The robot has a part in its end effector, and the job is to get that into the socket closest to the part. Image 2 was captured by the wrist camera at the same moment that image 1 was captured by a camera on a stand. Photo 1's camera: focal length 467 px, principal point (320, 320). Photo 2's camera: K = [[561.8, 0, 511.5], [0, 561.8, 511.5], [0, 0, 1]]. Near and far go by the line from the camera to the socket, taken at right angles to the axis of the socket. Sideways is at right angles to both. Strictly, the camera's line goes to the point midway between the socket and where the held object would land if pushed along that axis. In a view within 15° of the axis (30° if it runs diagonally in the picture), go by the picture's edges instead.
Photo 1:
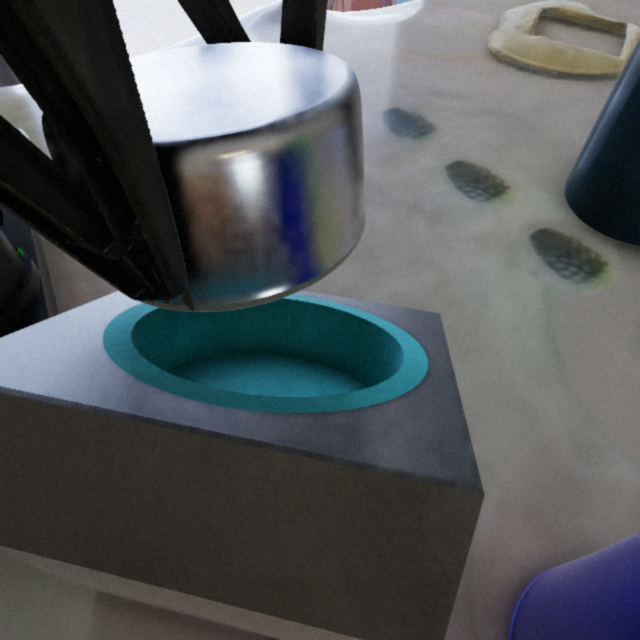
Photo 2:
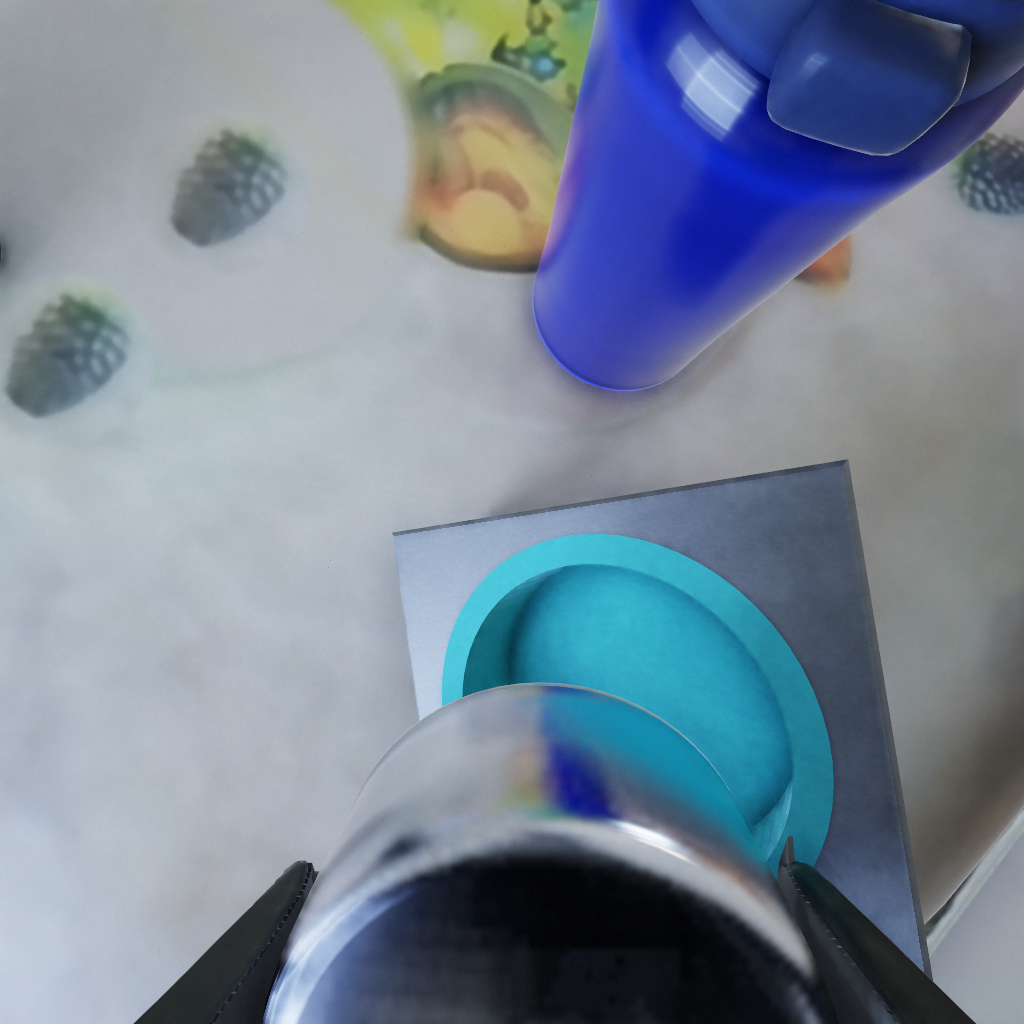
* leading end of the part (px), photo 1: (234, 227)
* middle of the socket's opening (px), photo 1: (272, 333)
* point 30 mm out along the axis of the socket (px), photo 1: (283, 225)
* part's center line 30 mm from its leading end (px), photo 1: (209, 112)
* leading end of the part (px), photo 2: (544, 875)
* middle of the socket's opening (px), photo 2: (602, 734)
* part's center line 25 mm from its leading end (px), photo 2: (544, 1014)
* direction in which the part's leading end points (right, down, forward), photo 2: [0.05, -0.07, 1.00]
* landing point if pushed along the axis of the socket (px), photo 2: (602, 798)
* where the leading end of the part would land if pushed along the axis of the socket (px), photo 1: (227, 322)

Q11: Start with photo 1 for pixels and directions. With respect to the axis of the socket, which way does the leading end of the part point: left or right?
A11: right

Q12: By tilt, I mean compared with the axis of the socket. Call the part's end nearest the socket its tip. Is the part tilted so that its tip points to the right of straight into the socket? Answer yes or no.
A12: yes

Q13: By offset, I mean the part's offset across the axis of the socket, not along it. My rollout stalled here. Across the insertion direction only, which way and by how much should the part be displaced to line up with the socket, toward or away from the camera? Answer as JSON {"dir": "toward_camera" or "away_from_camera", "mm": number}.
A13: {"dir": "toward_camera", "mm": 6.2}

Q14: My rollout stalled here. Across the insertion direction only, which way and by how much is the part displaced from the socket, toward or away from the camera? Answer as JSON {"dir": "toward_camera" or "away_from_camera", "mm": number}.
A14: {"dir": "away_from_camera", "mm": 6.2}

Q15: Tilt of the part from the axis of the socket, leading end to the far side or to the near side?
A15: far side
